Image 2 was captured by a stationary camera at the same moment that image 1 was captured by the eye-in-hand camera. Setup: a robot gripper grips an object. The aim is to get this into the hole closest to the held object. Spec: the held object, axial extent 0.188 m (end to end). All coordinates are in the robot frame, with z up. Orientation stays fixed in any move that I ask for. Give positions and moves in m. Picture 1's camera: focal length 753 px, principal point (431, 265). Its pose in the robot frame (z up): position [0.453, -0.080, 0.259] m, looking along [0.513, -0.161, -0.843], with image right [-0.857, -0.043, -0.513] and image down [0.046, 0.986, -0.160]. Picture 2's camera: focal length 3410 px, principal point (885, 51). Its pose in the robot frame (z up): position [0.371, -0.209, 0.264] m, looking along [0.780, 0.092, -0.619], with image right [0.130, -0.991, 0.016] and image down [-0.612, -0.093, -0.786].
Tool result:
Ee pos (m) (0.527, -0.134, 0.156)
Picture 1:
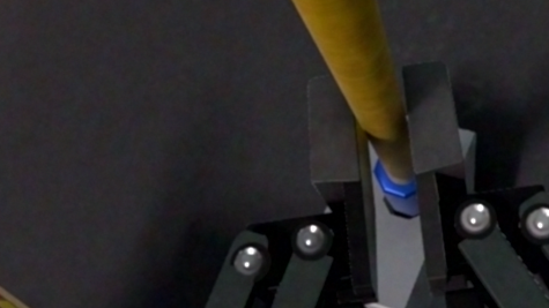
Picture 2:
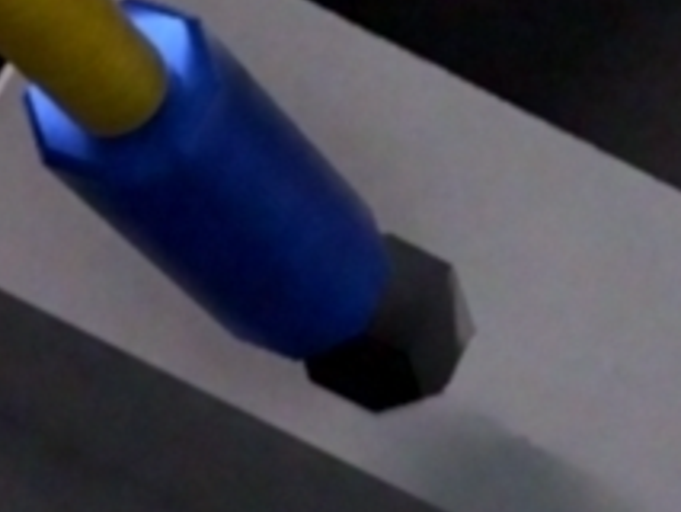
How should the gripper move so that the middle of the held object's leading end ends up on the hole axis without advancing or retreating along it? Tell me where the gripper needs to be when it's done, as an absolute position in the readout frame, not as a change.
(0.530, -0.141, 0.155)
